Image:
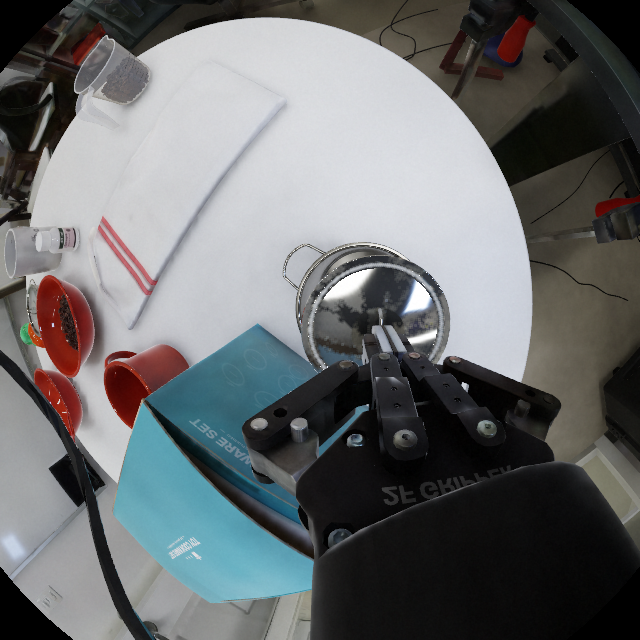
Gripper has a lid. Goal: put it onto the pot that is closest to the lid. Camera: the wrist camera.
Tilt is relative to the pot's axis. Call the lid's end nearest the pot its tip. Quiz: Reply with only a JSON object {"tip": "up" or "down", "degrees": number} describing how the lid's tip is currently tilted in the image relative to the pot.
{"tip": "up", "degrees": 5}
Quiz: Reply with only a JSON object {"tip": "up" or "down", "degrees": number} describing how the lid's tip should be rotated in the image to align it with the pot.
{"tip": "down", "degrees": 5}
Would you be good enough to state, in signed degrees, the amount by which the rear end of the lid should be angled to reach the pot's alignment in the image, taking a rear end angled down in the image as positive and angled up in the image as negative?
-5°
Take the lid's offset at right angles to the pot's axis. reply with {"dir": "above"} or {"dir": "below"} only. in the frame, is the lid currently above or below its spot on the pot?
{"dir": "below"}
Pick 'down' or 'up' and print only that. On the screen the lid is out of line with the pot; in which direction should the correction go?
up
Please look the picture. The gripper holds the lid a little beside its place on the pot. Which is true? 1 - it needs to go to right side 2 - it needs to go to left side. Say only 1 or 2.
2
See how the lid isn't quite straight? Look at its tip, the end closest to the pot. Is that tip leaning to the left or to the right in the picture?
Left
